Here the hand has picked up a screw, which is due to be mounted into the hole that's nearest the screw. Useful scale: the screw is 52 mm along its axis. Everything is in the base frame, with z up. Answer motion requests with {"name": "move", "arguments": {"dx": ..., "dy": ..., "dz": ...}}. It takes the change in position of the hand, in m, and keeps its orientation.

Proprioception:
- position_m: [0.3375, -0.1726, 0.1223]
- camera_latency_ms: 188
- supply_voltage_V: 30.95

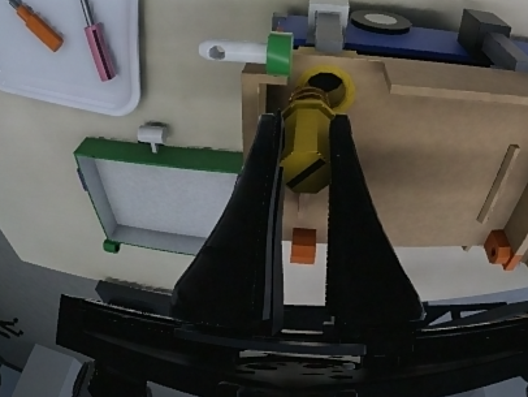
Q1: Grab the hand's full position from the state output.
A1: [0.3375, -0.1726, 0.1223]
